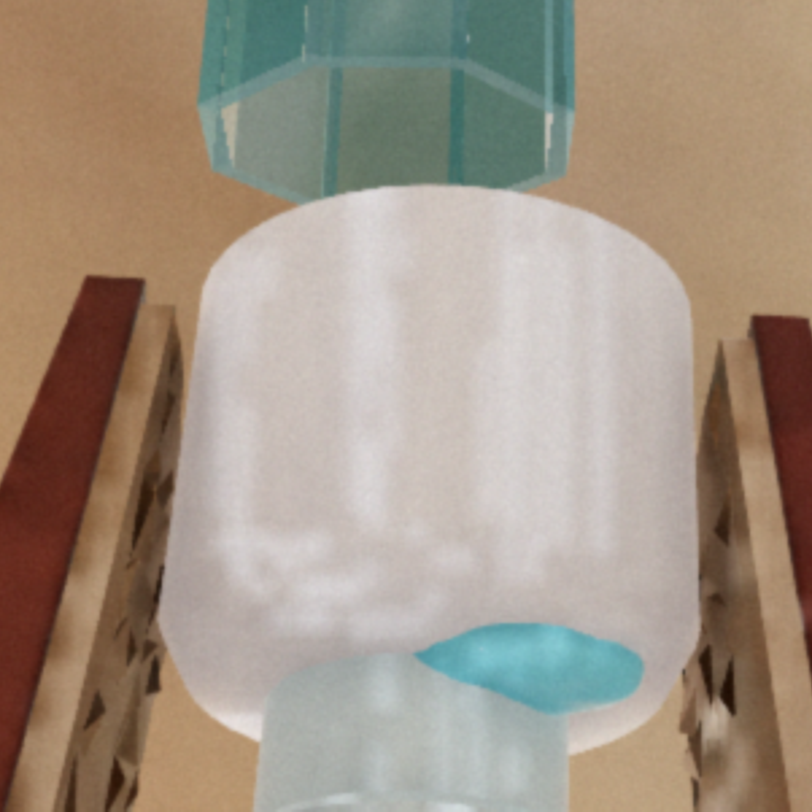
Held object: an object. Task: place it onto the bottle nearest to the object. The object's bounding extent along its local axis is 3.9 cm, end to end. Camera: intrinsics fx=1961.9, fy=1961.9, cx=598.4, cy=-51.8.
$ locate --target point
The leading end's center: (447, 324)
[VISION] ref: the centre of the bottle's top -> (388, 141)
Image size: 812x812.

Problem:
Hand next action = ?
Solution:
Swing the object's rear end 10° away from the camera, pivoting on its leading end. Shift the object 4.2 mm left and 2.0 mm toward the camera. Then push it straight on.
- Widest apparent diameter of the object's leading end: 488 px
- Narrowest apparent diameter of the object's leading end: 254 px
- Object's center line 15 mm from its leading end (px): (435, 549)
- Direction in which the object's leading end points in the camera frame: [0.00, -0.75, 0.66]
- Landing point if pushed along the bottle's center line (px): (451, 156)
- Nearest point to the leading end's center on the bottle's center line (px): (381, 311)
